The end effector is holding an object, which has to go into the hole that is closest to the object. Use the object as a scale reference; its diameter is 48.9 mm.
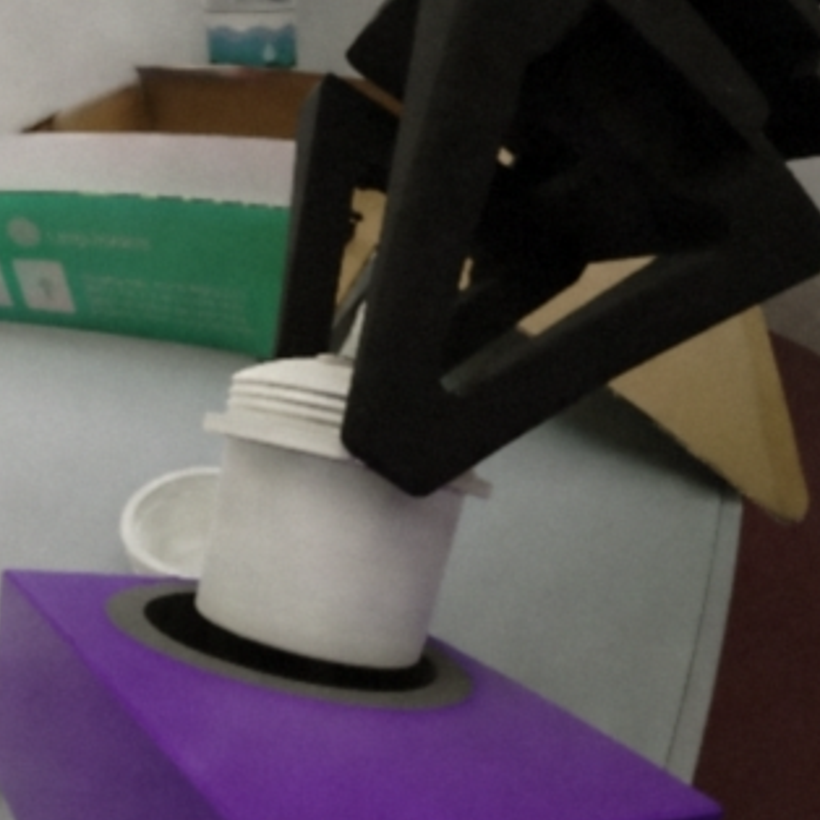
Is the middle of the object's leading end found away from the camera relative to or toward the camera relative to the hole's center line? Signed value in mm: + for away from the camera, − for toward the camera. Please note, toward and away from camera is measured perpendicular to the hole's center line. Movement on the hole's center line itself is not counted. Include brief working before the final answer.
Leading end at (307, 630), hole at (292, 634)
Gap along the axis ≈ 1.2 mm
Pushed straight in, it lands at (306, 636)
Its miss has a component of 1.1 px away from the camera
Scale that way ≈ 1.4 px/mm
Offset = 1.1 / 1.4 = 0.8 mm
So: 0.8
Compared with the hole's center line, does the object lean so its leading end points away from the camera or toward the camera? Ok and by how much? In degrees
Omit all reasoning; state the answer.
Toward, 2°
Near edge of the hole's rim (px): (280, 677)
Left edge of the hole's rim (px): (147, 602)
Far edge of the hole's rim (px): (299, 604)
